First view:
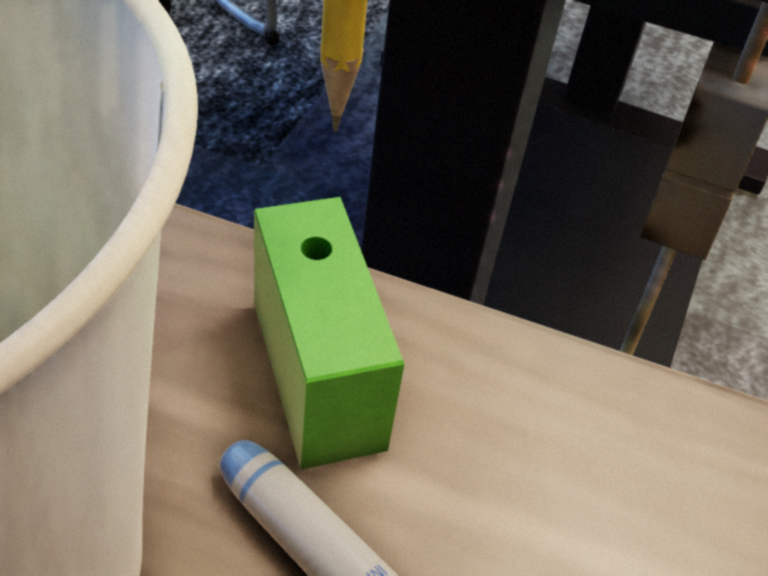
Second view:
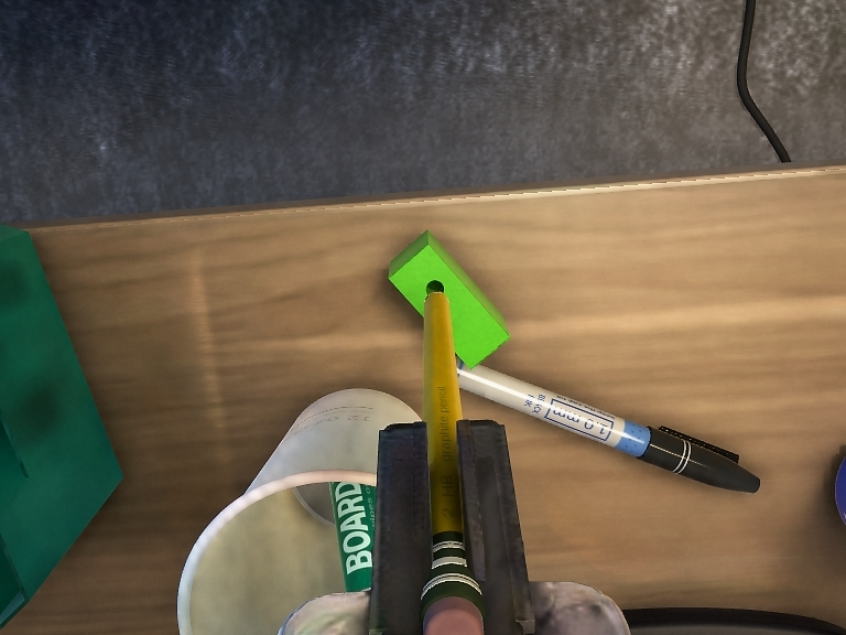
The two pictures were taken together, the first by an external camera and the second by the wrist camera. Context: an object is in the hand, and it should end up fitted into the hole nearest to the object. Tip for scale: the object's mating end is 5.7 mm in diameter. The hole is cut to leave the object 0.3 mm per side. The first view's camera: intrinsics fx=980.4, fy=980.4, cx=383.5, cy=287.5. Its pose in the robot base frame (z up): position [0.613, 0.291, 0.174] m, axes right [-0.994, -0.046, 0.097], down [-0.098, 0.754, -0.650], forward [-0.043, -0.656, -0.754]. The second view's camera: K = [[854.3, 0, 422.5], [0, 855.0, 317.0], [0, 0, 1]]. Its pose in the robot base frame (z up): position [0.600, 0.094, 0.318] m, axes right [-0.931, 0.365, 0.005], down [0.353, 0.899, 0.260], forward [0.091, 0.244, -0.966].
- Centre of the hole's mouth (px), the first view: (316, 248)
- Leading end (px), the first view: (335, 130)
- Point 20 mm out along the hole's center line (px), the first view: (321, 173)
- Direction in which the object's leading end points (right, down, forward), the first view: [-0.10, 0.66, 0.74]
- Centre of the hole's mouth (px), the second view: (434, 289)
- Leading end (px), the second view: (436, 291)
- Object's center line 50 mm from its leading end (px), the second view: (438, 333)
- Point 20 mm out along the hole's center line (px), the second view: (436, 303)
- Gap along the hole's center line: 26.3 mm
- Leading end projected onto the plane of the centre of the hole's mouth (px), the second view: (434, 273)
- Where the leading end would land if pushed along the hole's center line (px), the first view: (327, 230)

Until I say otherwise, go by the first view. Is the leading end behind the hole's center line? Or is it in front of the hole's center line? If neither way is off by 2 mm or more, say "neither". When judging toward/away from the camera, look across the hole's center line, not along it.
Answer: Behind

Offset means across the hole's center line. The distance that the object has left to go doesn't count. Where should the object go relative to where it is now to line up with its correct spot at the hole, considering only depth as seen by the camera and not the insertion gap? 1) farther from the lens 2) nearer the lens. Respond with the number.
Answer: 2

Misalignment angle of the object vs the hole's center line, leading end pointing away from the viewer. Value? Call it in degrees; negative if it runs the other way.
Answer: -1

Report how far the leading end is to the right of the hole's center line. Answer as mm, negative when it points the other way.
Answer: 2.0
